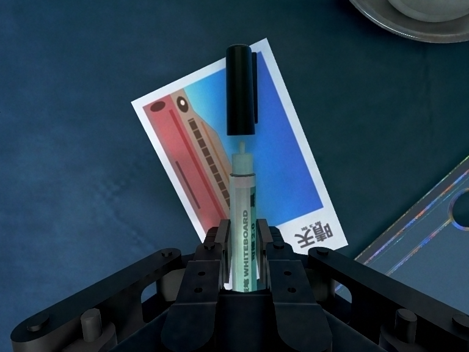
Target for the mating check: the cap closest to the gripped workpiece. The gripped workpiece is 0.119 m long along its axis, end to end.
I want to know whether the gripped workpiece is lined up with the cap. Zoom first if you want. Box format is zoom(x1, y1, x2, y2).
zoom(180, 110, 290, 220)
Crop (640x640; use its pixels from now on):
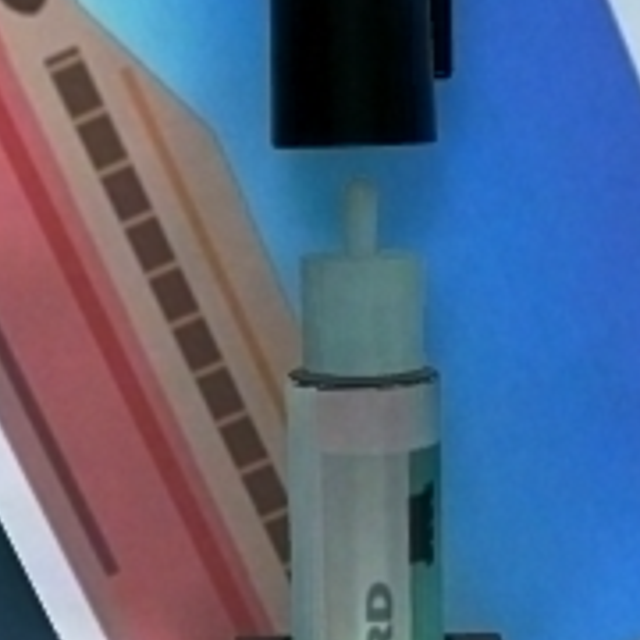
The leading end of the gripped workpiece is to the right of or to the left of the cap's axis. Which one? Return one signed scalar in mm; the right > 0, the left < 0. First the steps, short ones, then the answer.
Leading end at [359, 176], cap at [354, 145]
Gap along the axis ≈ 3.1 mm
Pushed straight in, it lands at [359, 145]
Its miss has a component of 4.5 px to the right
Scale that way ≈ 10.11 px/mm
Offset = 4.5 / 10.11 = 0.4 mm
Final answer: 0.4
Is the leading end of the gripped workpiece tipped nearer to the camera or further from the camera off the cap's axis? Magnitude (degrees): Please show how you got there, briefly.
Leading end at [359, 176]
30 mm back along its center line: [365, 468]
If it were straight, that would be at [368, 468]
The difference has a component of 0.1 px nearer to the camera
At about 2.3 px/mm, that's 0.1 / 2.3 = 0.0 mm
Its back end leans asin(0.0 / 30) = 0° that way
Final answer: 0 deg
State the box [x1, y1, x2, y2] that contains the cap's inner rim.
[284, 143, 425, 148]
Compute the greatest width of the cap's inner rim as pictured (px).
141
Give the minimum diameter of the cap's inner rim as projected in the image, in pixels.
4
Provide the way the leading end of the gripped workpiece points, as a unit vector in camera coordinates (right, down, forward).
[-0.02, -0.98, -0.18]
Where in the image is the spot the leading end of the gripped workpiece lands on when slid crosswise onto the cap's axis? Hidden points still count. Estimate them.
[355, 177]
